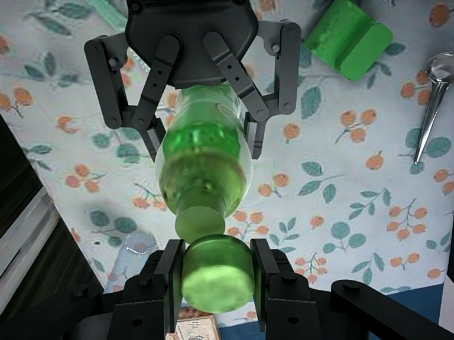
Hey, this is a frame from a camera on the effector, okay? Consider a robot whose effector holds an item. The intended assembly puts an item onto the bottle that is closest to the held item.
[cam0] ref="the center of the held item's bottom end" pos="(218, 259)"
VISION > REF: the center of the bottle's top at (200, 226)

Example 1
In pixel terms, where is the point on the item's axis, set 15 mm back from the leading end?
(218, 287)

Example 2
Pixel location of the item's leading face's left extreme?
(183, 258)

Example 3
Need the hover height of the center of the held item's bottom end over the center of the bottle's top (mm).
22.8 mm

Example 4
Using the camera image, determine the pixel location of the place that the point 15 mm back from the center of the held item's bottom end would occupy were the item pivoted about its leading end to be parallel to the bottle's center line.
(218, 286)

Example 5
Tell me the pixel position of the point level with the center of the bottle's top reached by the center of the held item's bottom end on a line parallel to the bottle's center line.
(218, 227)
